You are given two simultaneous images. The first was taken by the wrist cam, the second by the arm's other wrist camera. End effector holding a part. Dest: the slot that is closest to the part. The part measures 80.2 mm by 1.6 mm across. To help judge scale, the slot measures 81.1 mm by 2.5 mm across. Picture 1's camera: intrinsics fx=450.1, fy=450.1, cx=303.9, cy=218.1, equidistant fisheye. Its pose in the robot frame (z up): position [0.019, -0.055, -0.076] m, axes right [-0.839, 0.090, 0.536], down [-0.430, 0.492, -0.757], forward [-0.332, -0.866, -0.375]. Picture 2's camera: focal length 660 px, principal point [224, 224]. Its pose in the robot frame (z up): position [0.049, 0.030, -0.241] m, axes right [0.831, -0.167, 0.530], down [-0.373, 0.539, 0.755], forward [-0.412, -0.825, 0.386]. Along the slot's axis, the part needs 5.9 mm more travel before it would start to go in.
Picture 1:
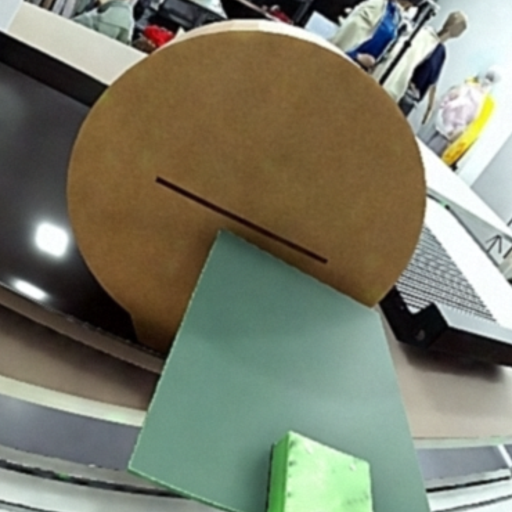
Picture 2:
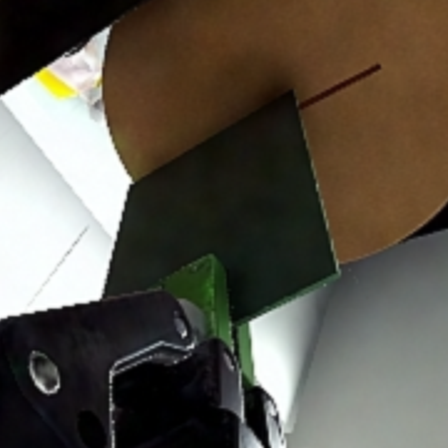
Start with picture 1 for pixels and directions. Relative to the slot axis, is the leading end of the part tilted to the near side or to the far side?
Far side

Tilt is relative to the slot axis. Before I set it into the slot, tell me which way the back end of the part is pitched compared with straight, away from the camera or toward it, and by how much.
Toward the camera by 9°

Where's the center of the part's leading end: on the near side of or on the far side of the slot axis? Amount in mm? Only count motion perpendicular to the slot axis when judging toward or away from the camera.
23.6 mm to the far side

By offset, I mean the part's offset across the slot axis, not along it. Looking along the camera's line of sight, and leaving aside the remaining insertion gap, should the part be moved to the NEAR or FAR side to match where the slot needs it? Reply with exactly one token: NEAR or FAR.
NEAR

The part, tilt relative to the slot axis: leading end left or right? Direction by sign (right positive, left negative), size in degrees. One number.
4

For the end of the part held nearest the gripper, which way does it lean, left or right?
left
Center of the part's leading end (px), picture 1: [303, 274]
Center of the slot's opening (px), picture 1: [245, 222]
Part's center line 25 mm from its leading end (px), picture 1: [303, 305]
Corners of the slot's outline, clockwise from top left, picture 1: [157, 176], [328, 260], [325, 264], [154, 181]
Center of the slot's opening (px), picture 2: [286, 113]
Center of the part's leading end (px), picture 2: [208, 140]
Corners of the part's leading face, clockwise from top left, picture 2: [128, 185], [292, 88], [294, 91], [131, 187]
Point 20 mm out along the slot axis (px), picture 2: [281, 135]
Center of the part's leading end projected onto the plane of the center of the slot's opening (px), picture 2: [211, 134]
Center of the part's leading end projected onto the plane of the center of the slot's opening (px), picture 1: [301, 266]

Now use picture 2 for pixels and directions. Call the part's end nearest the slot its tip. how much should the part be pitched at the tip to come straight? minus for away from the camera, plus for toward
+3°

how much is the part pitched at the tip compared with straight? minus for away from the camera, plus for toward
-3°
